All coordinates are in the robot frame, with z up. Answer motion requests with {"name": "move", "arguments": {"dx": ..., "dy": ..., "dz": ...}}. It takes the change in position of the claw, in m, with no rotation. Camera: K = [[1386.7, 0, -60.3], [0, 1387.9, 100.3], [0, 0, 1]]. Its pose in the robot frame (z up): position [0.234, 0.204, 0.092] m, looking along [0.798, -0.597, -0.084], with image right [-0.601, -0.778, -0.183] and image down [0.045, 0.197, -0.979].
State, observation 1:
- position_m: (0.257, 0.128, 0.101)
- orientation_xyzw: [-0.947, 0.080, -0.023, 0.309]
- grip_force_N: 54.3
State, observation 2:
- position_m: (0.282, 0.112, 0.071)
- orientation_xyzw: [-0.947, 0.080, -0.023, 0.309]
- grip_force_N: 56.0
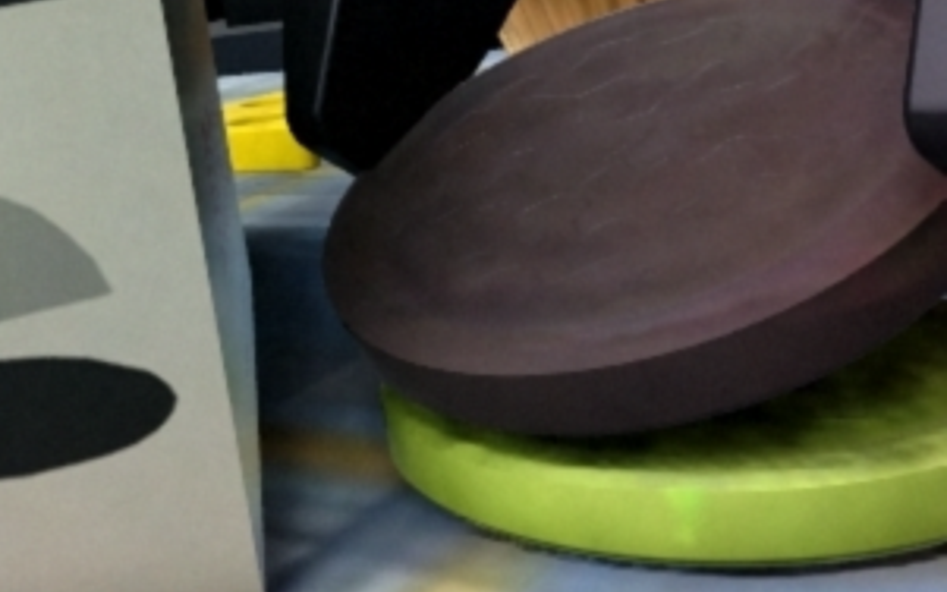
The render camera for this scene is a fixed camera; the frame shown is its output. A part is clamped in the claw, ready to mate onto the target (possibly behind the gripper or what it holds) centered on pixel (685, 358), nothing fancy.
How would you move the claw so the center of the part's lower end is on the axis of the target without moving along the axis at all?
{"name": "move", "arguments": {"dx": 0.000, "dy": -0.003, "dz": 0.000}}

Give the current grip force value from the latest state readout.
56.0 N

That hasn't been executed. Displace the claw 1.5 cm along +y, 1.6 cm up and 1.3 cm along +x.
{"name": "move", "arguments": {"dx": 0.013, "dy": 0.015, "dz": 0.016}}
